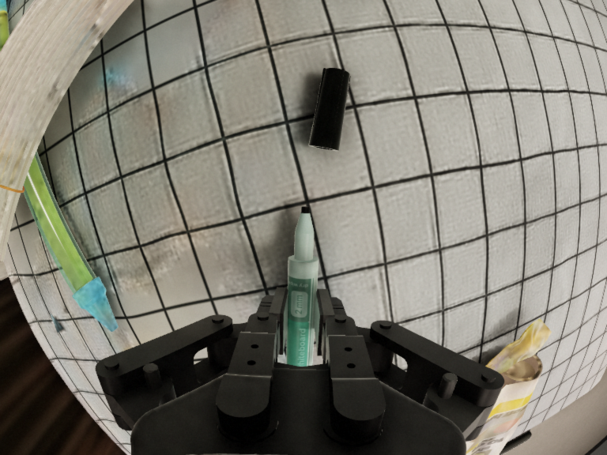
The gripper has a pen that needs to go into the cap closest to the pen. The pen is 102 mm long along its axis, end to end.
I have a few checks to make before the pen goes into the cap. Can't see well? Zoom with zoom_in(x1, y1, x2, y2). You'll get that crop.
zoom_in(230, 140, 380, 290)
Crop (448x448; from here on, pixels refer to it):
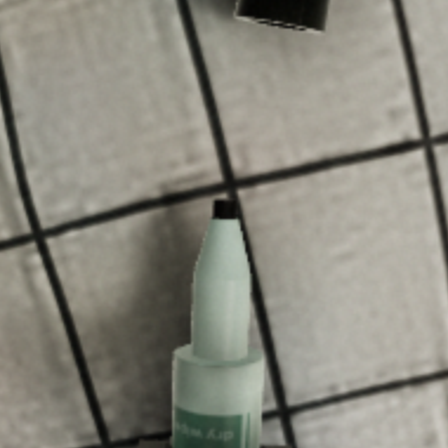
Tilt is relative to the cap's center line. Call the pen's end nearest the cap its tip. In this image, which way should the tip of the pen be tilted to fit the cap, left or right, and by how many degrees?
Right, 8 degrees
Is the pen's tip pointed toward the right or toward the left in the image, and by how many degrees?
Toward the left, 8°
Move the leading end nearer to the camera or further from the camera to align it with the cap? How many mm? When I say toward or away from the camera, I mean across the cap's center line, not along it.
Hard to tell from this view: somewhere between 16.0 mm nearer and 12.0 mm further. I'd look again from closer, or from another side.
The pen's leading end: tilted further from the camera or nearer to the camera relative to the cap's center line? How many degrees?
4° further
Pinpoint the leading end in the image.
(224, 199)
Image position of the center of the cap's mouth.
(279, 25)
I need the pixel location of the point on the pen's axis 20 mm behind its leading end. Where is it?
(220, 313)
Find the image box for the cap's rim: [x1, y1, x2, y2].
[250, 19, 309, 31]
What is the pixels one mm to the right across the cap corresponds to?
5.9
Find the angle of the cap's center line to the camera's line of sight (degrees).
87
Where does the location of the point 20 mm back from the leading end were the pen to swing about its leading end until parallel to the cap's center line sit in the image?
(205, 310)
